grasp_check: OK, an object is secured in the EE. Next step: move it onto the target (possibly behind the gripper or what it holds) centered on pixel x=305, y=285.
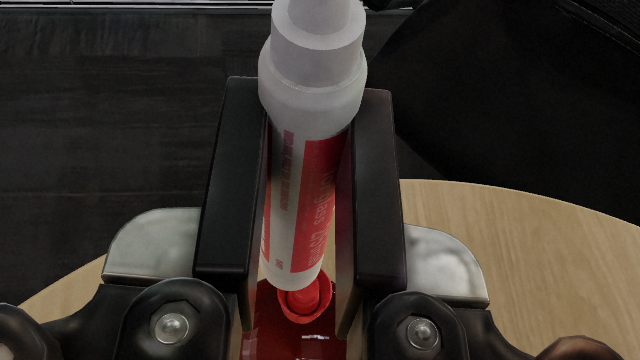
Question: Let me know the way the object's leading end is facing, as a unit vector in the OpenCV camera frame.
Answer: [-0.09, 0.47, 0.88]

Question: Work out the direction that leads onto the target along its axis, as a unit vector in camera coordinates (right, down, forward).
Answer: [-0.08, 0.43, 0.90]

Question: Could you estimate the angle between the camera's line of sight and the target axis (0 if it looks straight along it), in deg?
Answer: 14°

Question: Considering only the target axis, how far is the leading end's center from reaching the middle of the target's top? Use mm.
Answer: Can't tell exactly when looking along the axis: roughly 6 to 25 mm. A look from the side would settle it.

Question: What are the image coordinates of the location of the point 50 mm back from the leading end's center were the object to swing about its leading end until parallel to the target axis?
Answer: [296, 195]

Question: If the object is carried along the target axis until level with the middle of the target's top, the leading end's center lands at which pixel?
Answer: [289, 276]

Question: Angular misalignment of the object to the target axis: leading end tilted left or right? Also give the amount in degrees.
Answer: Left, 1°

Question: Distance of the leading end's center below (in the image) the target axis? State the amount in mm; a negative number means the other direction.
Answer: -3.1

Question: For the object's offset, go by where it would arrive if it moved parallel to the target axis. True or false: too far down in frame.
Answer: False

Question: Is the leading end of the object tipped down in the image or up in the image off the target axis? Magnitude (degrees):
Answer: Down, 3°

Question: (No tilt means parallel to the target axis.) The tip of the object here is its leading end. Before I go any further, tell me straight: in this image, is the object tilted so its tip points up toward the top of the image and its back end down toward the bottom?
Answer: No
